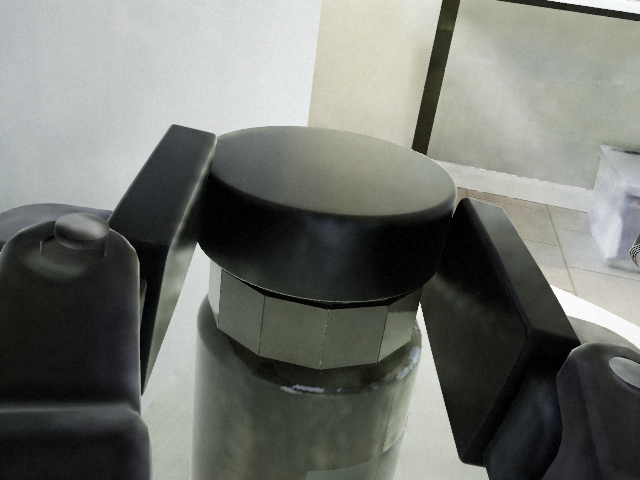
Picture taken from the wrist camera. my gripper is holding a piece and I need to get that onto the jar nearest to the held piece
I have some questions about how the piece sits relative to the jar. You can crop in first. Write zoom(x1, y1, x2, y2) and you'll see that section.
zoom(130, 40, 490, 400)
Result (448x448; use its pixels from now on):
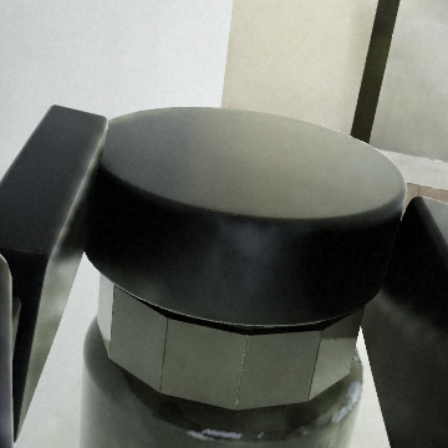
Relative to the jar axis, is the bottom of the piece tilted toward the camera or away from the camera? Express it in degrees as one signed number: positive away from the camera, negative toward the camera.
1
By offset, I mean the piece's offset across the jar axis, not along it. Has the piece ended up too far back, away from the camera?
Yes
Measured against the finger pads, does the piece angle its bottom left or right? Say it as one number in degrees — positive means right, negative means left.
8
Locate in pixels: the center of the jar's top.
(236, 262)
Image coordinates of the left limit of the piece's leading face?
(83, 226)
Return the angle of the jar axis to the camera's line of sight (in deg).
64
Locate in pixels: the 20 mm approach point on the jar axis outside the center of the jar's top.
(256, 128)
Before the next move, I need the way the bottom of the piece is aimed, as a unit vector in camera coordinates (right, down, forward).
[-0.12, 0.89, 0.44]
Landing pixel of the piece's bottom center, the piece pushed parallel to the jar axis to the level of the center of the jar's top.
(232, 255)
